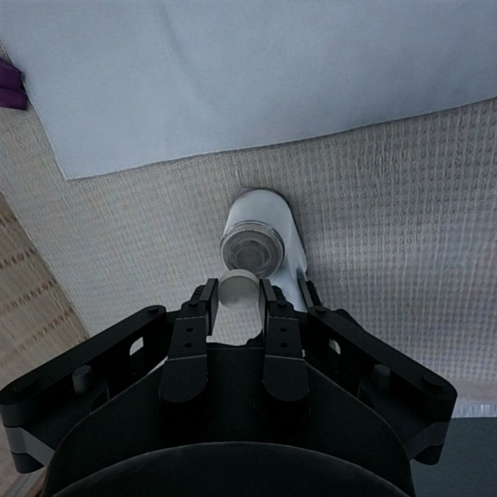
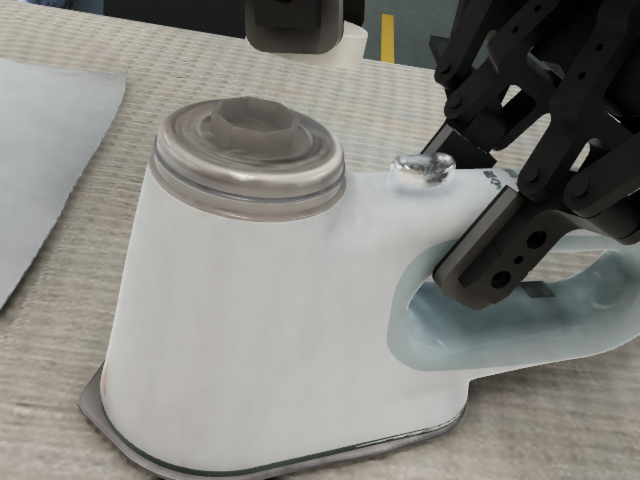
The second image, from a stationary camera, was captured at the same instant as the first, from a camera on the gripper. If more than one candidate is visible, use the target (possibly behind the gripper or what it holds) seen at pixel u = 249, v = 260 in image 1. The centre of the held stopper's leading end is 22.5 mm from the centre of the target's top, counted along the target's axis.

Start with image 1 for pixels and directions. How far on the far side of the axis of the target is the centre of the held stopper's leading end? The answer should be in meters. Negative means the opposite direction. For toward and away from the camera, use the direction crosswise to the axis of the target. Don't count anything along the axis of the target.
0.0119
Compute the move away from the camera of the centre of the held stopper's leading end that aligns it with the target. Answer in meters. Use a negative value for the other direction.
-0.0119
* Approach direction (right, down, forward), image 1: [0.14, -0.40, 0.90]
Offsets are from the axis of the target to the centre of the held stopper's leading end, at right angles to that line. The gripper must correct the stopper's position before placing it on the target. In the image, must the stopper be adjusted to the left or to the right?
To the right
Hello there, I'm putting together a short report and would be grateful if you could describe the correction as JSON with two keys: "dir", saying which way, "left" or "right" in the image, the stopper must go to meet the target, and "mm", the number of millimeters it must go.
{"dir": "right", "mm": 1.7}
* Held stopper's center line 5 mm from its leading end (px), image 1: [238, 291]
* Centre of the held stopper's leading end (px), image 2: [303, 51]
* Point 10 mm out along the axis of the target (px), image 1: [247, 266]
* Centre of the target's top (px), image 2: [256, 114]
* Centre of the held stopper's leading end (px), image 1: [238, 287]
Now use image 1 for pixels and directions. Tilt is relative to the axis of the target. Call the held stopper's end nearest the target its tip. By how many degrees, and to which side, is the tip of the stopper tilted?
10° to the left
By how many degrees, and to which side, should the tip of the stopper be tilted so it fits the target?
10° to the right
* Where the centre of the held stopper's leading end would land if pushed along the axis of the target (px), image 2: [290, 130]
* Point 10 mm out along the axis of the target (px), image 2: [261, 80]
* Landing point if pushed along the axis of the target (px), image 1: [243, 271]
